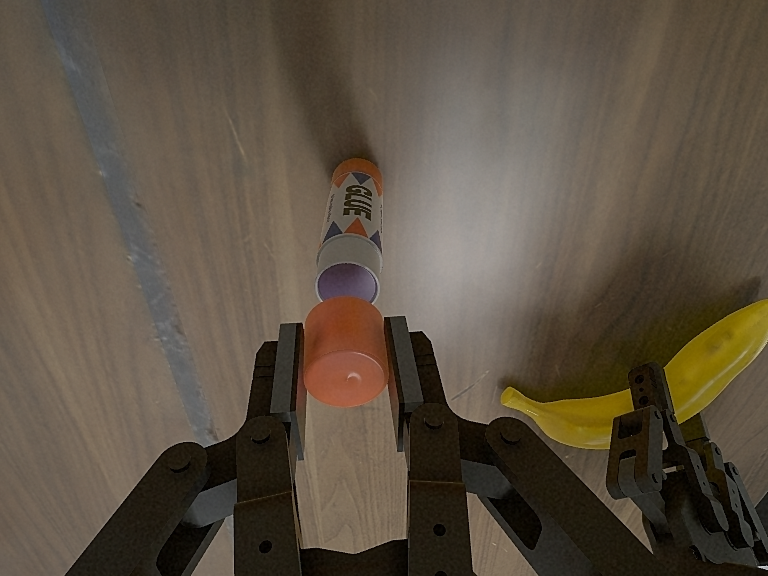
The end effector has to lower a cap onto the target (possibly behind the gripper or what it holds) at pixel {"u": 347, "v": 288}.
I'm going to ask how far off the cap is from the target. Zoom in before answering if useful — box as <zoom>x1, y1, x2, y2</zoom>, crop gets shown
<zoom>230, 200, 450, 420</zoom>
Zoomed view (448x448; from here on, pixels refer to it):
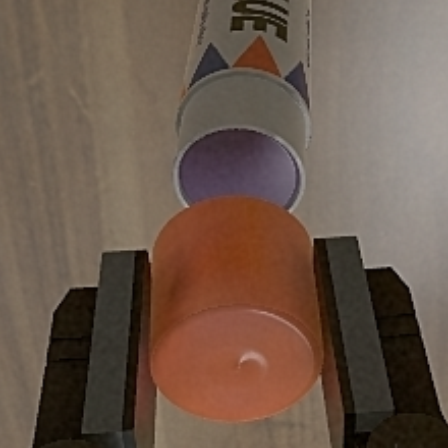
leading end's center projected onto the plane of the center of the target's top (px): (240, 182)
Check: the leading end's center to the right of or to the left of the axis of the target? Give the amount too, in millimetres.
right, 0.3 mm
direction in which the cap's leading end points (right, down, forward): [-0.09, -0.59, 0.80]
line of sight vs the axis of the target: 37°
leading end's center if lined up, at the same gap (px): (231, 257)
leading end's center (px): (233, 258)
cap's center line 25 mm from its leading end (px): (237, 368)
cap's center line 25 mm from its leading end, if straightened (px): (222, 368)
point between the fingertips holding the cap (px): (235, 313)
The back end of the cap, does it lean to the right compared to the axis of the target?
yes
